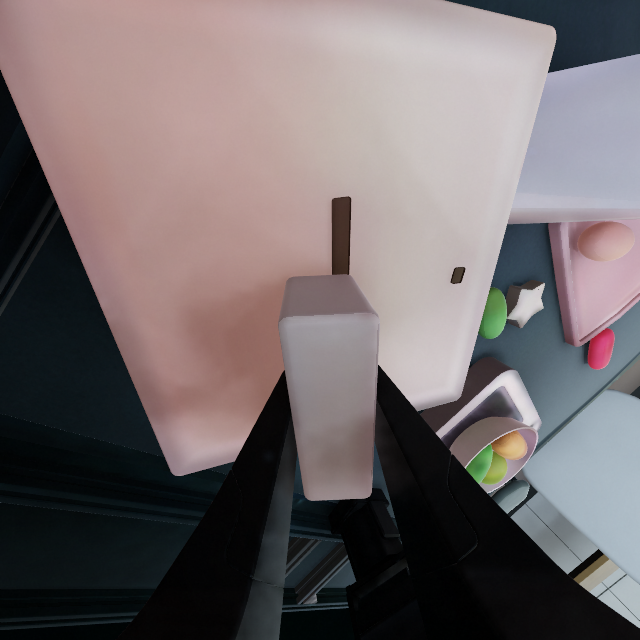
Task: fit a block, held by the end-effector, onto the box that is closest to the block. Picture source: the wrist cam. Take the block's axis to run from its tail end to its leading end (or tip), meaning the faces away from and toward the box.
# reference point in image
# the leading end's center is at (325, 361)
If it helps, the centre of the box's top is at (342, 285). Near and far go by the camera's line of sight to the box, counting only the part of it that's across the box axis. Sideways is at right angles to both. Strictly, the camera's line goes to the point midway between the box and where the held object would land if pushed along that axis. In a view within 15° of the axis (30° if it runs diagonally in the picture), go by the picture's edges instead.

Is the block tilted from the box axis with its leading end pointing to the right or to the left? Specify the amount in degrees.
Right, 13°
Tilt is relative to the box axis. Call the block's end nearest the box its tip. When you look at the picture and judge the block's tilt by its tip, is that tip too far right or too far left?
The tip is too far right.
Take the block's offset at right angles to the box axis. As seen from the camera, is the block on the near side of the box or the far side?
far
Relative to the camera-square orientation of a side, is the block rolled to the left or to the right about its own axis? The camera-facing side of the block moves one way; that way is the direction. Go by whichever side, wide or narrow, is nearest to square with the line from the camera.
Right
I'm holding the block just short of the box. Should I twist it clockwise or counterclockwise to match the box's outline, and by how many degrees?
Clockwise, 2 degrees.
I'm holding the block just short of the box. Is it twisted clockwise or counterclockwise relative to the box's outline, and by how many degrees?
Counterclockwise, 2 degrees.
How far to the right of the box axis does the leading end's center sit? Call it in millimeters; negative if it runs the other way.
-24
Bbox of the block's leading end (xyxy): [284, 271, 355, 426]
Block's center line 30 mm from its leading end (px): (330, 422)
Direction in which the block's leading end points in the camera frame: [-0.04, -0.44, 0.90]
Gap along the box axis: 4 mm
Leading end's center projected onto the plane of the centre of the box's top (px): (322, 356)
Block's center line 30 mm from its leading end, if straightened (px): (357, 416)
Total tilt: 15°
